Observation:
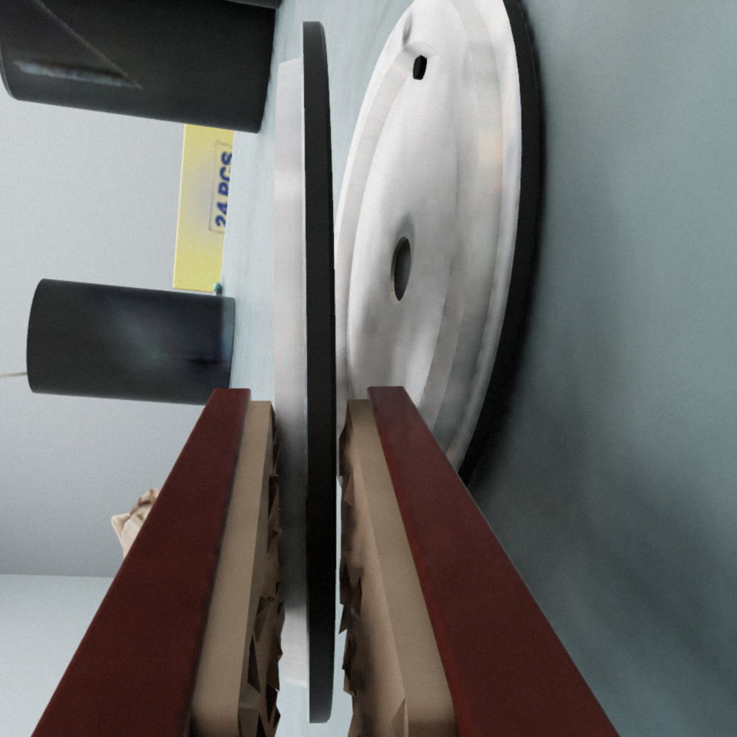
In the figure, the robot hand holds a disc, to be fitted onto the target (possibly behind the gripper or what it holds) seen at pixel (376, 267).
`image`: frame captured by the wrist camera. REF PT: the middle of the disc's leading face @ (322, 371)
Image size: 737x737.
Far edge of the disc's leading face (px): (316, 349)
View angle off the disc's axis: 88 deg
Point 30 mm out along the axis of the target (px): (201, 247)
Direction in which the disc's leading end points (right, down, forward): [1.00, -0.01, 0.00]
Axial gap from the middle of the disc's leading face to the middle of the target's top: 10.9 mm
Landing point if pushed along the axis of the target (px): (391, 377)
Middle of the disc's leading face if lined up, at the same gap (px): (314, 260)
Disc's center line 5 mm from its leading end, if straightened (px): (289, 368)
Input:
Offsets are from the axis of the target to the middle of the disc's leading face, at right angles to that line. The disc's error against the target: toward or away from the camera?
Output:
Toward
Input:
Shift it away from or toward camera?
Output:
Away
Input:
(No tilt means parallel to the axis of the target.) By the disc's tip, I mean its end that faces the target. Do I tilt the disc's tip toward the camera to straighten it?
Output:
No.
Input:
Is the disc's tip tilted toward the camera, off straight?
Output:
Yes.
